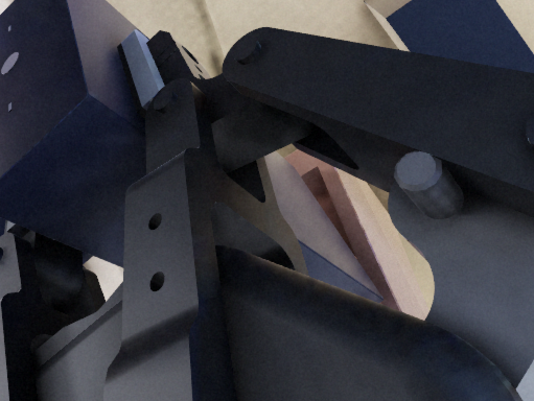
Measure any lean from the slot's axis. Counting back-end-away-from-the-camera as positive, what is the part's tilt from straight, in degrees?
-7 degrees
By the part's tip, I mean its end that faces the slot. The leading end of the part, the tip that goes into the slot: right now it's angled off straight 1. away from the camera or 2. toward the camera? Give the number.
1
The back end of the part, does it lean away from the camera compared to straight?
No
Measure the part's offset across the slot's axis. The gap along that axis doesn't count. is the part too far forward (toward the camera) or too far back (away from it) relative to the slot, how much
too far forward, 2.3 mm
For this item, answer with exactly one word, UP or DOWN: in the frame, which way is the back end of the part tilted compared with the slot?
DOWN
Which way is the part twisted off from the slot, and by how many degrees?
Counterclockwise, 9°
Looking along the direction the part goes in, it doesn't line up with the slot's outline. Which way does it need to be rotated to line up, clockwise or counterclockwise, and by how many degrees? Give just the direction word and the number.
clockwise 9
